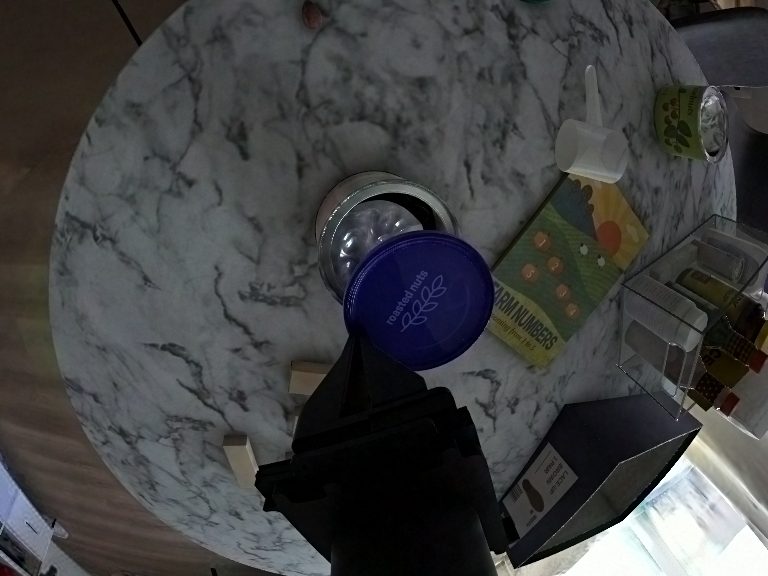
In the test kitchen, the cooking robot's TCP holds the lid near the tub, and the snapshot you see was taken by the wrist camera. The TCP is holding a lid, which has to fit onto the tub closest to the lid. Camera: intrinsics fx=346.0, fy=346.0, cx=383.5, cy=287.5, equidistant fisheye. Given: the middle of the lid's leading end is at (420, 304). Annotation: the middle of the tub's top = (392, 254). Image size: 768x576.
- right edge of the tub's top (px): (461, 249)
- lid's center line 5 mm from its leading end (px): (422, 308)
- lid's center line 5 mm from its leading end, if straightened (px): (422, 308)
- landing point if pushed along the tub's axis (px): (413, 294)
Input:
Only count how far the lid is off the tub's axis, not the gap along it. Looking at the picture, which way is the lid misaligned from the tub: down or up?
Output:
Down
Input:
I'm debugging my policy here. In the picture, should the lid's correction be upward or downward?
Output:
Upward
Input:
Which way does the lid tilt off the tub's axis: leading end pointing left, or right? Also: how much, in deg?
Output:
right, 5°
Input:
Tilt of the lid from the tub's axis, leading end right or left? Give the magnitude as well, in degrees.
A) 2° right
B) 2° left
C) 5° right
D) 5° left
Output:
C
